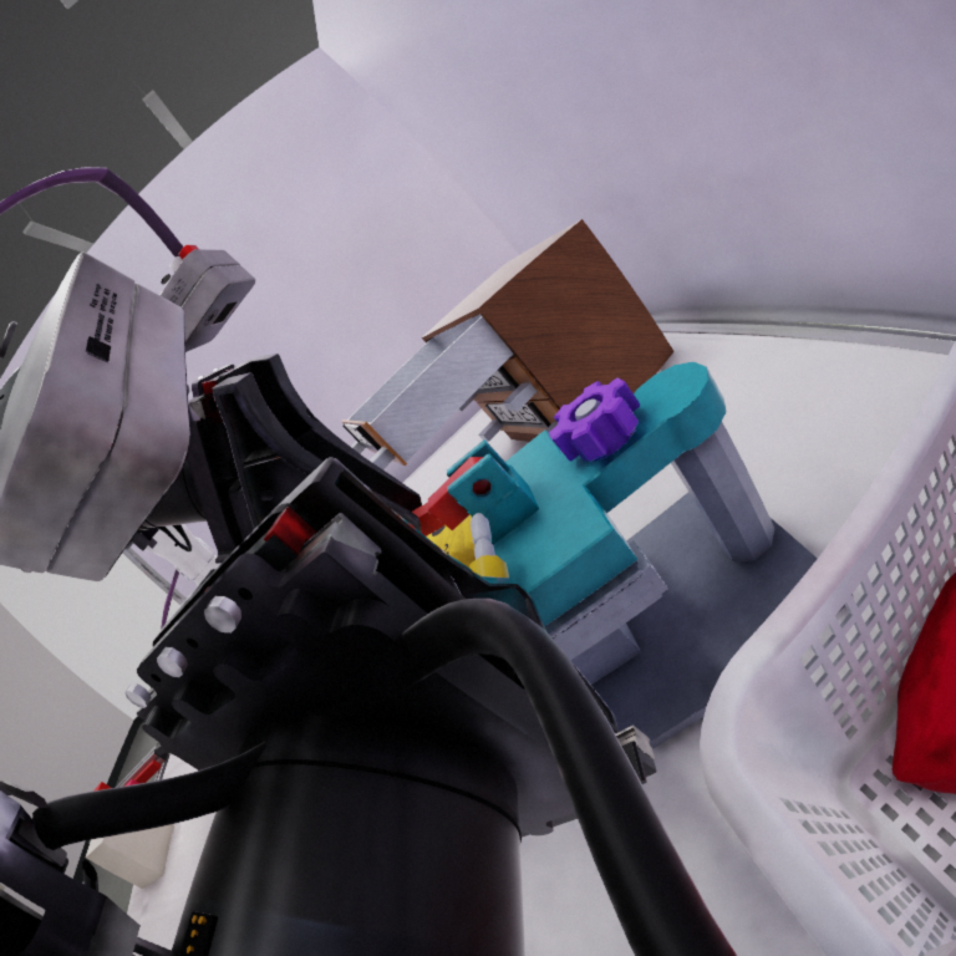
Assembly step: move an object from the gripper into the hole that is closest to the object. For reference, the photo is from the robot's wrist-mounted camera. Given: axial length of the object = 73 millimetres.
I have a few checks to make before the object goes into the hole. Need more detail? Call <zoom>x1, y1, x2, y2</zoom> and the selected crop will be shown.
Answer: <zoom>410, 460, 540, 590</zoom>
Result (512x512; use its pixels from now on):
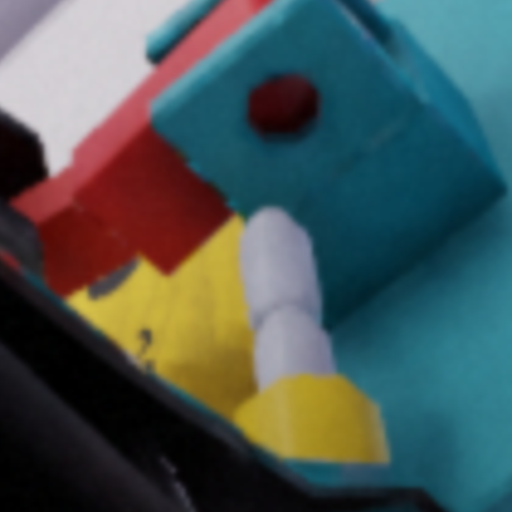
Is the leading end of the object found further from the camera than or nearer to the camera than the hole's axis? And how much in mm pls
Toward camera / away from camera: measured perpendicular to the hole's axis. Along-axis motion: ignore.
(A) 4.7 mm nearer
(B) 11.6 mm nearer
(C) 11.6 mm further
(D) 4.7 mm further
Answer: D
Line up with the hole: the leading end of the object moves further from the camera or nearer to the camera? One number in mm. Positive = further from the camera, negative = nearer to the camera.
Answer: -4.7
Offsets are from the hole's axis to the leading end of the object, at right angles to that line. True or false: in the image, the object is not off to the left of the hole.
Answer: False
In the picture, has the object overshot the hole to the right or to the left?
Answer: It has overshot to the left.
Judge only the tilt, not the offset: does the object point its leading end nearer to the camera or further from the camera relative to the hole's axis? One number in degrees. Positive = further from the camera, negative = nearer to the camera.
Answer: -10
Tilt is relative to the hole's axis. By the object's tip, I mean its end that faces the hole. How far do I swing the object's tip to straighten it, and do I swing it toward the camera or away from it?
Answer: 10°, away from the camera
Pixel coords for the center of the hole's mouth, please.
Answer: [285, 114]
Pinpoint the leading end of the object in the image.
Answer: [270, 224]
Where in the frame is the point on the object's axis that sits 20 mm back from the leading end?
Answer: [289, 336]
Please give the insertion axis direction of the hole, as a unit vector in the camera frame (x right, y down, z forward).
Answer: [-0.08, -0.41, 0.91]
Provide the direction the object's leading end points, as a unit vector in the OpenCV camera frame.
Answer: [-0.11, -0.55, 0.83]
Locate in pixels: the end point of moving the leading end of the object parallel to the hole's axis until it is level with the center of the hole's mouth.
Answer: [258, 153]
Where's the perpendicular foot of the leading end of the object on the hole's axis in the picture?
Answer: [299, 183]
